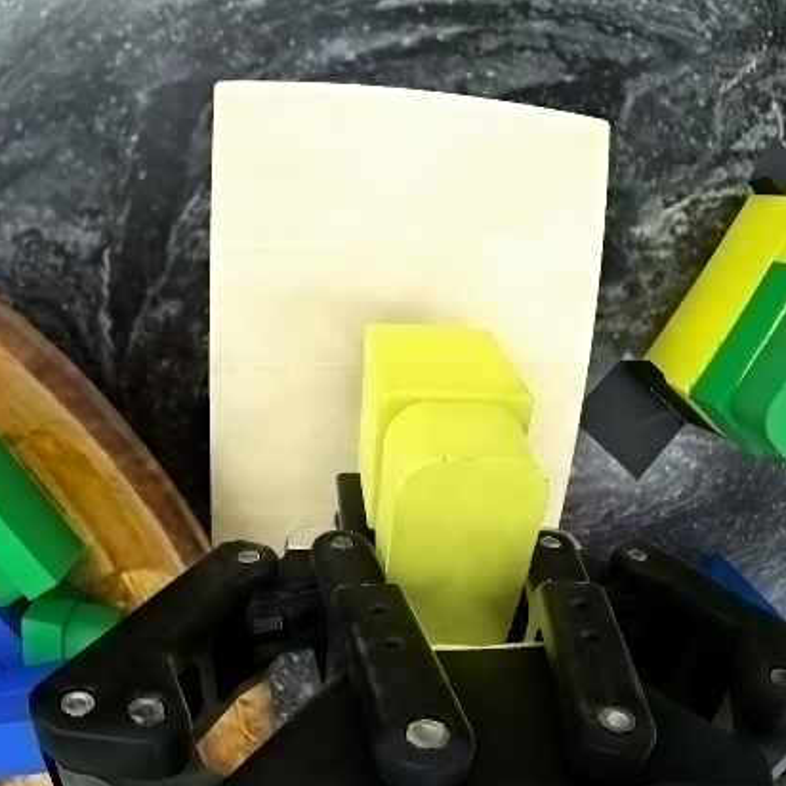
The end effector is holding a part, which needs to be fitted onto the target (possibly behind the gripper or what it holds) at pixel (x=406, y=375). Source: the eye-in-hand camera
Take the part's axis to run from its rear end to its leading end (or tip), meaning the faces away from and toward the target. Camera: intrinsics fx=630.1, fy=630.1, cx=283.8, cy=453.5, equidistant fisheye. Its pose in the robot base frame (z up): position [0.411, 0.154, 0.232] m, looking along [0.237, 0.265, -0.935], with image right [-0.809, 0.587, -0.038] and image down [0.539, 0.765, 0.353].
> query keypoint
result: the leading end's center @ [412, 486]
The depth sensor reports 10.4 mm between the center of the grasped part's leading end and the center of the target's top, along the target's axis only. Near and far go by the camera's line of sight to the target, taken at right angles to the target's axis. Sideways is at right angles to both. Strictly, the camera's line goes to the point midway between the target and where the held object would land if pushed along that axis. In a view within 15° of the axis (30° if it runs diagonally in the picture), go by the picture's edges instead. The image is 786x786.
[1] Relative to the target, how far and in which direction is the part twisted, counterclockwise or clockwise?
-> It's twisted 2° counterclockwise.
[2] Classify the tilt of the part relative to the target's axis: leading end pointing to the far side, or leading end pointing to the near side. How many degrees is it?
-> 9° to the near side
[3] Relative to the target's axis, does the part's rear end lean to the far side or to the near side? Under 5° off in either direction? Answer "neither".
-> far side
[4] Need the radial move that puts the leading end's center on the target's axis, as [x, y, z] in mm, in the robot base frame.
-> [-15.5, -24.9, 0.0]
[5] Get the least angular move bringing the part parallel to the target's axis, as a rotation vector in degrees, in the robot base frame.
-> [8, -7, 0]
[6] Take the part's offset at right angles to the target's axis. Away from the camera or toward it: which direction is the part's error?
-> Away from the camera.
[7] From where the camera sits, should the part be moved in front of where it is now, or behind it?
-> in front
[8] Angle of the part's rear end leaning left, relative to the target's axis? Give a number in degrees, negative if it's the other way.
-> 6
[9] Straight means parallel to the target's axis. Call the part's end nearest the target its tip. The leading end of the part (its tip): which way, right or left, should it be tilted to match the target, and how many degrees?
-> Left, 6°
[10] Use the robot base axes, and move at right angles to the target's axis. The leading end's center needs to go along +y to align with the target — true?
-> no
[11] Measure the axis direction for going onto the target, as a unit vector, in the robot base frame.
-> [0.00, 0.00, -1.00]
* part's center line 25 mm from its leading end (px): [424, 543]
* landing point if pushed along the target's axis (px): [407, 472]
